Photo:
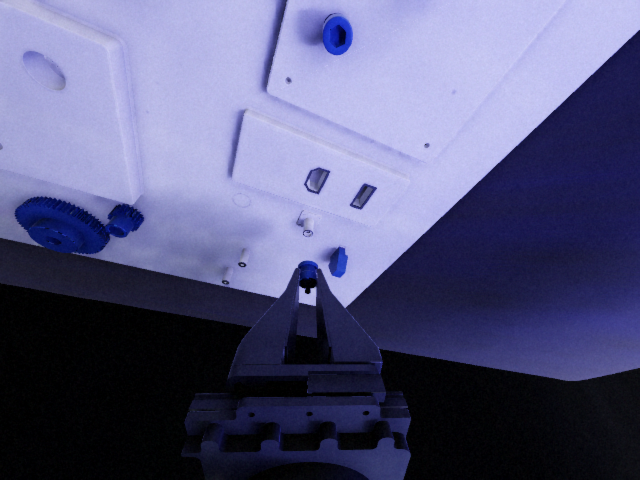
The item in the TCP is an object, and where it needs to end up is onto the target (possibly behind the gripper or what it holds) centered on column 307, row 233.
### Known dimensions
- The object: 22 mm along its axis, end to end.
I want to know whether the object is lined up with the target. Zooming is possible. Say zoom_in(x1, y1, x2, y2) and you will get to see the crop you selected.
zoom_in(270, 210, 370, 310)
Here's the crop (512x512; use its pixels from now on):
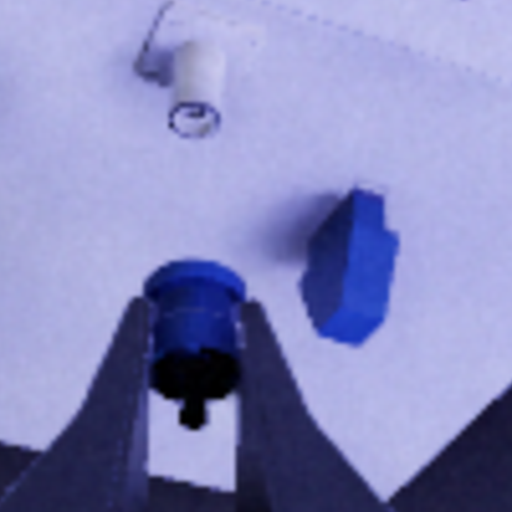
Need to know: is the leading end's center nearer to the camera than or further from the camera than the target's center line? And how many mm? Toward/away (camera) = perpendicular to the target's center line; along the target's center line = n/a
nearer, 1.6 mm
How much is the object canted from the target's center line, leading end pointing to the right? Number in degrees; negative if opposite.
-1
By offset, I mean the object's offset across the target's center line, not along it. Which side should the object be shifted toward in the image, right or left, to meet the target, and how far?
Left, 1.6 mm
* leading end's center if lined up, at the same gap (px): x=183, y=295
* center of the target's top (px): x=194, y=122
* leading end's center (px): x=194, y=289
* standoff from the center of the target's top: 33.9 mm
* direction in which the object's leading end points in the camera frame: [-0.01, -0.72, 0.70]
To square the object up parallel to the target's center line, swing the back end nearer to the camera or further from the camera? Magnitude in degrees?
further, 2°
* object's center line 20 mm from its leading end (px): x=191, y=410
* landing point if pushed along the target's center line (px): x=204, y=116
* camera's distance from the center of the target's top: 20.6 cm
